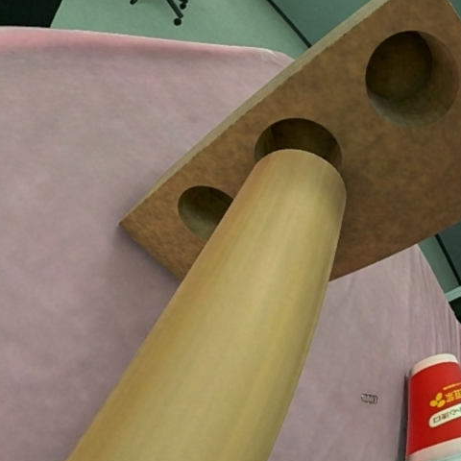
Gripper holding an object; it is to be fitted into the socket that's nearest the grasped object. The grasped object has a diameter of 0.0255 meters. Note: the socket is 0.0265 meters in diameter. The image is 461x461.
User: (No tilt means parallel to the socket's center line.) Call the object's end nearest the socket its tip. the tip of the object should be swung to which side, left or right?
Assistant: left

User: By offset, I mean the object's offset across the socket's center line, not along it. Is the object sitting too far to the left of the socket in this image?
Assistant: No

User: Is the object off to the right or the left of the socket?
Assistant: It's off to the right.

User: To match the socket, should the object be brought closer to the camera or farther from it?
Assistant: Closer

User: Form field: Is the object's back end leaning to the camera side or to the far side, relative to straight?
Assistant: The back end leans 6.4° to the far side.
